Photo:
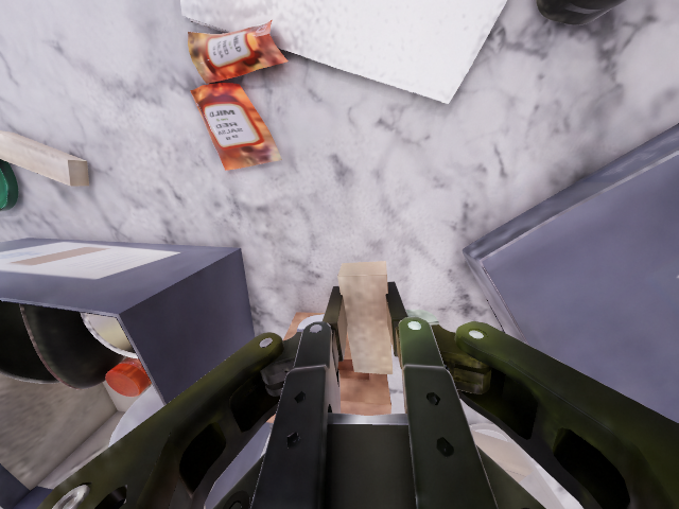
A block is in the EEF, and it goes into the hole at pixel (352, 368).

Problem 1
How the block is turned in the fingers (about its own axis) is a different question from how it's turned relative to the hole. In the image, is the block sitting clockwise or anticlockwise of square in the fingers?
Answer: clockwise

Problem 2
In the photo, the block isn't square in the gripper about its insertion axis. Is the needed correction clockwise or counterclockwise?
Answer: Counterclockwise

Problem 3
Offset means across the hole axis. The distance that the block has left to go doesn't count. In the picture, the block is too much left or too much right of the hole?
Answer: Too much right

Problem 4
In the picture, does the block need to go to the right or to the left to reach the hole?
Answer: It needs to go to the left.

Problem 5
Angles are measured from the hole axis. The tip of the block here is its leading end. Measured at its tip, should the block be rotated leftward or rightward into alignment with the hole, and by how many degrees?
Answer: Leftward, 6.1°

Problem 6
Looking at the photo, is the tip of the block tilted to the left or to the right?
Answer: To the right.

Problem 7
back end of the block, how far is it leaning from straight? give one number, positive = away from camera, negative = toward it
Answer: -5.5°

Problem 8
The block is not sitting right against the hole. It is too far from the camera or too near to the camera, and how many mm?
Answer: Too near to the camera, by 14 mm.

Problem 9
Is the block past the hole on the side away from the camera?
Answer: No

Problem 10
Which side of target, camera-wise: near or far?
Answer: Near.

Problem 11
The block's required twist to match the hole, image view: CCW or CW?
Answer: CCW
